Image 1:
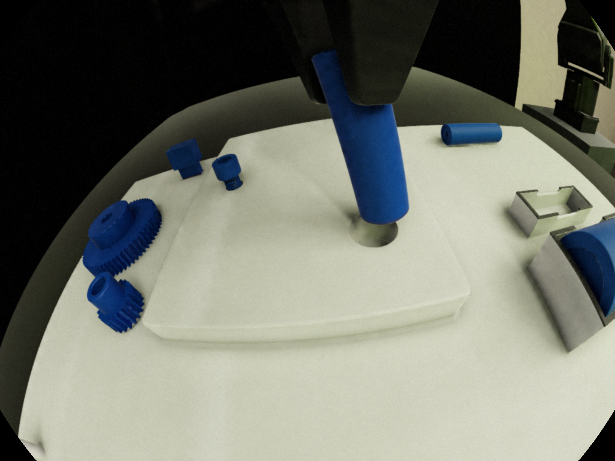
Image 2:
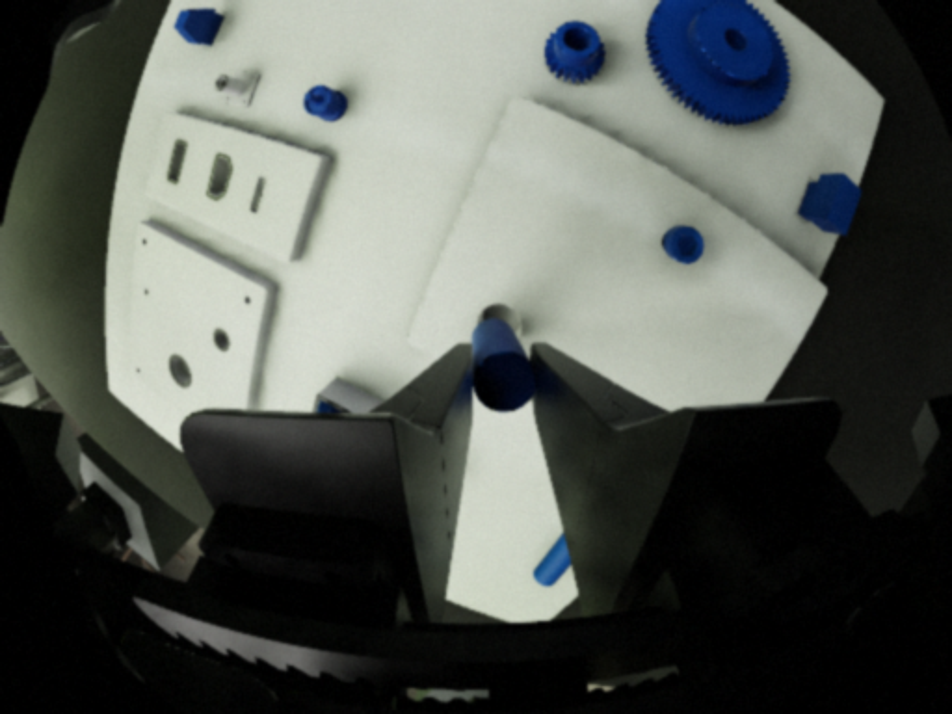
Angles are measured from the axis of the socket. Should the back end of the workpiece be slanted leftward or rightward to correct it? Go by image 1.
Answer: It should be slanted rightward.
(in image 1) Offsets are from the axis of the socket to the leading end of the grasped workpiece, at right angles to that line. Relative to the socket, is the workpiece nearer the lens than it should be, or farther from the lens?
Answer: Farther
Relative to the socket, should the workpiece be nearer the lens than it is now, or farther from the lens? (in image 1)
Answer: Nearer
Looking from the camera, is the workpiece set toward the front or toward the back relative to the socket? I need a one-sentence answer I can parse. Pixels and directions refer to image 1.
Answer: It is set toward the back.
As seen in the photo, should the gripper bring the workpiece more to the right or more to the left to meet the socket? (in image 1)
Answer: It should bring it more to the left.
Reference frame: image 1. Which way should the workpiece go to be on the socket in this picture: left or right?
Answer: left
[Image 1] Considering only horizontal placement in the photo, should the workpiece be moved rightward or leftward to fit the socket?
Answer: It should be moved leftward.
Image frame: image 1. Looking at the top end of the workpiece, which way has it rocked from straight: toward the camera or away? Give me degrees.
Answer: Away from the camera, 4°
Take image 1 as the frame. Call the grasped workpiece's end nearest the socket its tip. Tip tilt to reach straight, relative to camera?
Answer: 4° away from the camera.
